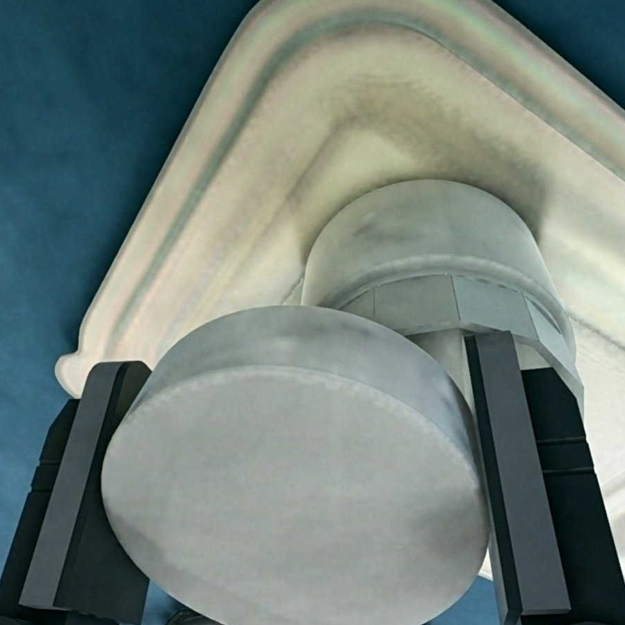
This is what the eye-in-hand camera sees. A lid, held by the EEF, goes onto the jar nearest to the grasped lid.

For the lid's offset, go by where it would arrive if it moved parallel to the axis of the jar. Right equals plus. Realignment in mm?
21.6 mm
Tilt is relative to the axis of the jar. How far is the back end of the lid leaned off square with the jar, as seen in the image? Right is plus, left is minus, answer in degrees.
-4°
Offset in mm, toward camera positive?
2.8 mm
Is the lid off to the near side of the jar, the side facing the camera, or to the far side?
near
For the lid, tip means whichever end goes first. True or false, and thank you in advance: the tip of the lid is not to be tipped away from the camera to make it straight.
True
